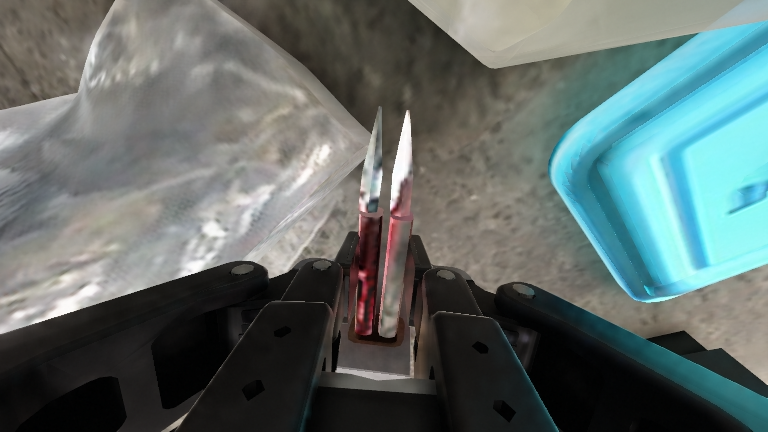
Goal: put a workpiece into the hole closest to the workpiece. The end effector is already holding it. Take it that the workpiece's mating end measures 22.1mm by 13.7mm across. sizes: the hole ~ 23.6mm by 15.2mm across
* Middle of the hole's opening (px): [376, 328]
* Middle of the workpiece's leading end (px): [376, 325]
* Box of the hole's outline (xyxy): [353, 315, 399, 343]
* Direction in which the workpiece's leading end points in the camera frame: [-0.09, 0.93, 0.35]
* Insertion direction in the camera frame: [-0.02, 0.89, 0.45]
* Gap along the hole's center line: 1.9 mm
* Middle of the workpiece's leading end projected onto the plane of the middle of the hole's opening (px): [376, 328]
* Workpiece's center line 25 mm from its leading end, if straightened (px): [376, 290]

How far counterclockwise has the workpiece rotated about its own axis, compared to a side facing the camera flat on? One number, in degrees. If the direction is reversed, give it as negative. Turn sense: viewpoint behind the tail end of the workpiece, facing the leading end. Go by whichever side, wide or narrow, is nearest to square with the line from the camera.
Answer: 1

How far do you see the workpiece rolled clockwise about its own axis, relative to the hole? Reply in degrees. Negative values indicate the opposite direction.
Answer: -5

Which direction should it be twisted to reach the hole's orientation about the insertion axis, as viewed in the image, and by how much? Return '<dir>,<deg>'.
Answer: clockwise,5

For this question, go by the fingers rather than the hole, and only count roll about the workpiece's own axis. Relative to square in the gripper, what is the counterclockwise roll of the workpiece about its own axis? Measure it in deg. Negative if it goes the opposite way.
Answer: 0

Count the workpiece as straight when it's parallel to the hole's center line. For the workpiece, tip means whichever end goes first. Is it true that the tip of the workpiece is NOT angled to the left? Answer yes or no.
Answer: no

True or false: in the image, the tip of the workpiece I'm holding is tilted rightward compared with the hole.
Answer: False

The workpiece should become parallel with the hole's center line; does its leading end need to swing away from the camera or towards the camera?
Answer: Away
